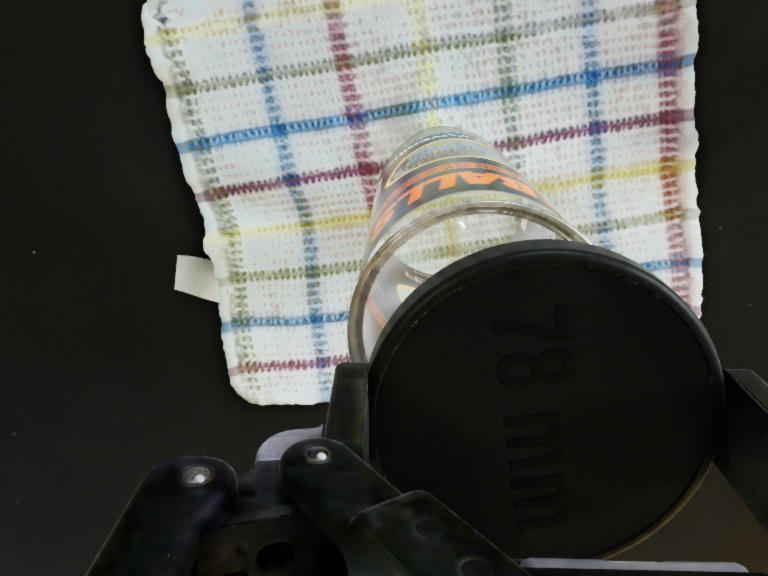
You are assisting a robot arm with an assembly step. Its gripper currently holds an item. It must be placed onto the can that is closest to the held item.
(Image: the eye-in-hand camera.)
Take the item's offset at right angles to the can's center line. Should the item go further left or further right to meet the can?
left
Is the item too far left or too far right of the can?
right
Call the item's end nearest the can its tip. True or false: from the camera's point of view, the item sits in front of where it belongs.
False
